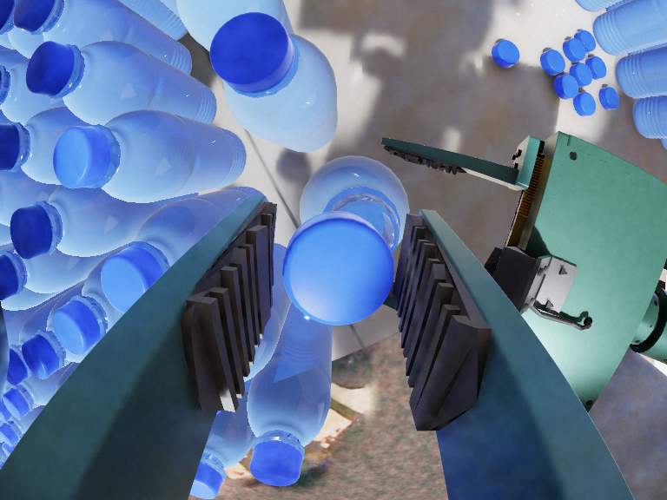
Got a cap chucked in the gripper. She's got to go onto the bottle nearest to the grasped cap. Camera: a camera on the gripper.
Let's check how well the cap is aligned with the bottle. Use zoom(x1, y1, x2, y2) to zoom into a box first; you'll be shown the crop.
zoom(230, 150, 420, 340)
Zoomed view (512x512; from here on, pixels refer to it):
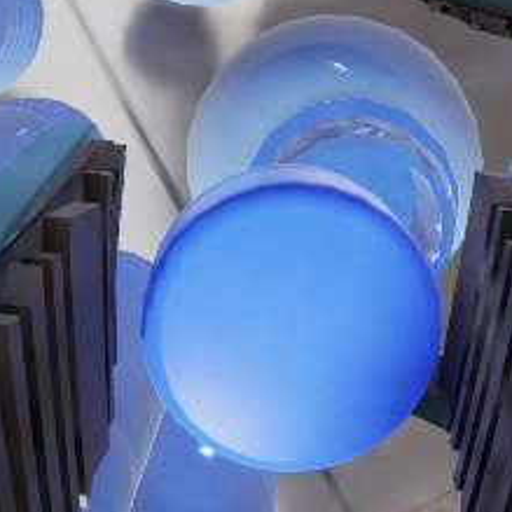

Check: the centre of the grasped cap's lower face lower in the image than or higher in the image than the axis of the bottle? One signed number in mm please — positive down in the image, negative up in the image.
4

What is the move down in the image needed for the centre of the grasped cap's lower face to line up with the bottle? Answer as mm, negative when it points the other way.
-4

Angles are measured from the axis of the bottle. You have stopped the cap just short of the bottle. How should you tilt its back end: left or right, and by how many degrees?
Left, 4°

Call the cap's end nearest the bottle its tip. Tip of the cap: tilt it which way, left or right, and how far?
4° to the right

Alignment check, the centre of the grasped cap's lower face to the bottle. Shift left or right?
right
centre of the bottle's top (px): [360, 231]
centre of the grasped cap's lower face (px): [285, 301]
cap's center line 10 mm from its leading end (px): [292, 327]
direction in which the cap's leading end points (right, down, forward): [-0.05, -0.21, 0.98]

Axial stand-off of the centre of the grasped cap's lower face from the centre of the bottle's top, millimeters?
Hard to tell when looking along the axis: roughly 14 to 25 mm. A look from the side would settle it.
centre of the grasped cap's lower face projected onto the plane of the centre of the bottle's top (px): [286, 261]
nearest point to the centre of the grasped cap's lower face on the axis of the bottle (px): [372, 265]
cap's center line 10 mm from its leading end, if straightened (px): [285, 332]
